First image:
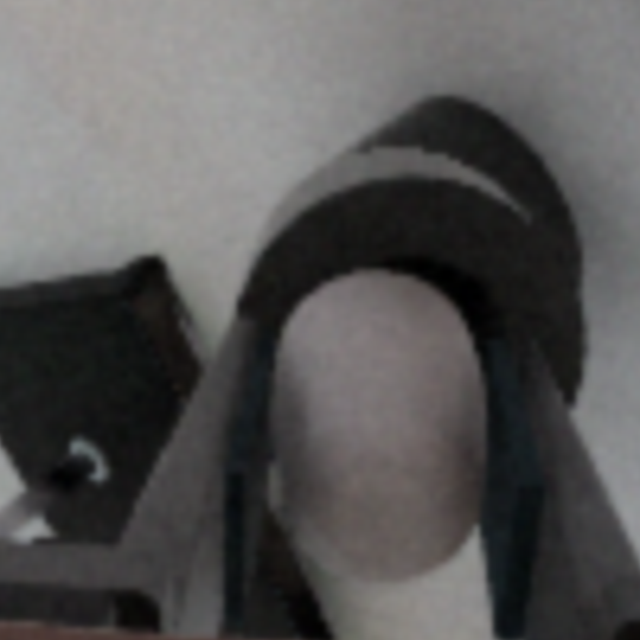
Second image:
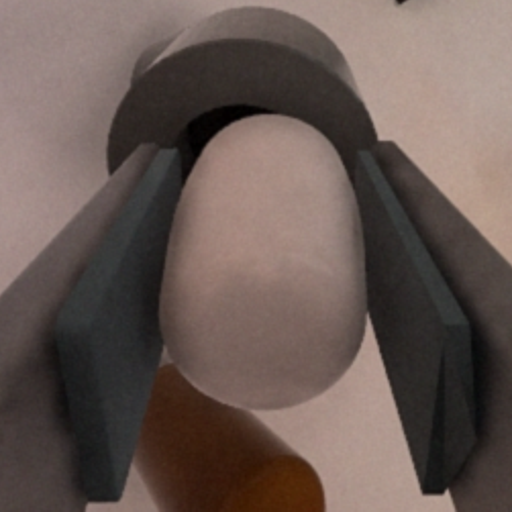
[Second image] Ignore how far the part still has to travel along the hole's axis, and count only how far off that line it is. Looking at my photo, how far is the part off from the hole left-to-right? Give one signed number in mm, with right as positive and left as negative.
+5.6 mm
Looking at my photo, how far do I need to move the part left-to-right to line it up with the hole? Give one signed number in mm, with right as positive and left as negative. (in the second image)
-5.6 mm
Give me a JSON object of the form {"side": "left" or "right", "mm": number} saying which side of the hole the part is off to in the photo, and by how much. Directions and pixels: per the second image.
{"side": "right", "mm": 5.6}
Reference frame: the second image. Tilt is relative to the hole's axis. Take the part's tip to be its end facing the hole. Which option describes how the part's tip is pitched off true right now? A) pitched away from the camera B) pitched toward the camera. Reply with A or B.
A
